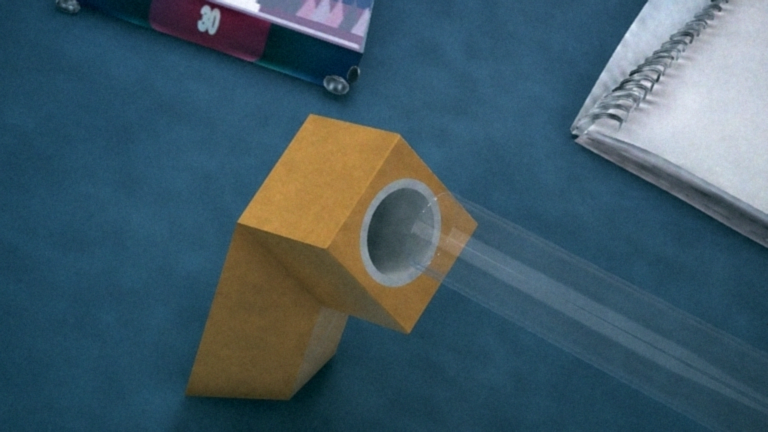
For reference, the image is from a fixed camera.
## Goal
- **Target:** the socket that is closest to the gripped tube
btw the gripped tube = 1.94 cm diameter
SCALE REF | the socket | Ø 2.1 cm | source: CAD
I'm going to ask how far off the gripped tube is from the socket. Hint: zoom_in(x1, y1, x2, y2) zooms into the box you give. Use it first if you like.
zoom_in(300, 62, 670, 432)
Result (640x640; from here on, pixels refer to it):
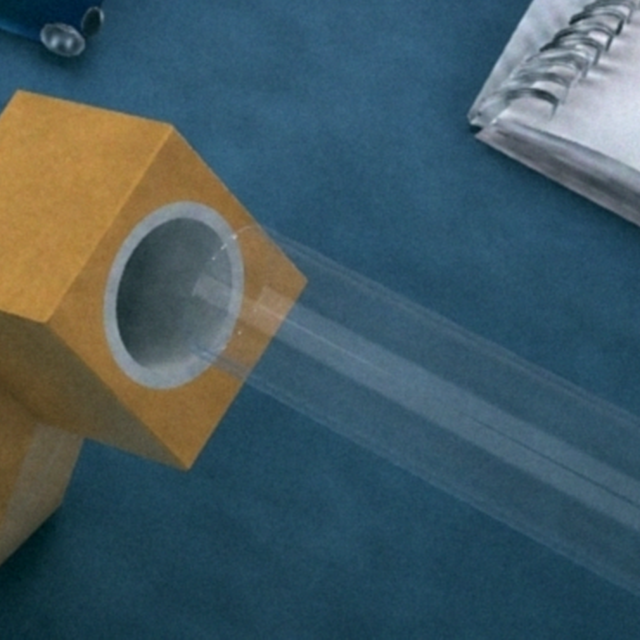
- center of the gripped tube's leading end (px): (227, 288)
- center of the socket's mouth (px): (175, 295)
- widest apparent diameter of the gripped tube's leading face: 146 px
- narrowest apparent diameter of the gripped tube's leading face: 66 px
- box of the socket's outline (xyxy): [116, 218, 232, 372]
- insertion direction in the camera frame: [-0.67, -0.18, 0.72]
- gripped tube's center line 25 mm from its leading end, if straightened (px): (363, 326)
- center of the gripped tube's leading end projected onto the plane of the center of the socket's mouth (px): (197, 280)
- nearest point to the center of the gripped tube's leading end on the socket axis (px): (205, 303)

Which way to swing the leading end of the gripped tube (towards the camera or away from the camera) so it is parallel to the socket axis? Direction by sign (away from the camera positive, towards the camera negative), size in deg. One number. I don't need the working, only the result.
+17

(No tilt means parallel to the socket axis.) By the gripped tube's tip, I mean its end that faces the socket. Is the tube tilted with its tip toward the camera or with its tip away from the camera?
It's tilted 17° with its tip toward the camera.

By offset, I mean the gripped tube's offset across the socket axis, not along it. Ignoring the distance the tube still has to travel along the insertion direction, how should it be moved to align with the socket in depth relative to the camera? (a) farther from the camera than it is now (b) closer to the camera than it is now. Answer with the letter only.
b

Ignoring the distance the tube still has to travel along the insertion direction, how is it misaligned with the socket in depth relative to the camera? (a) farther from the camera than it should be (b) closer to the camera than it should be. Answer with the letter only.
a
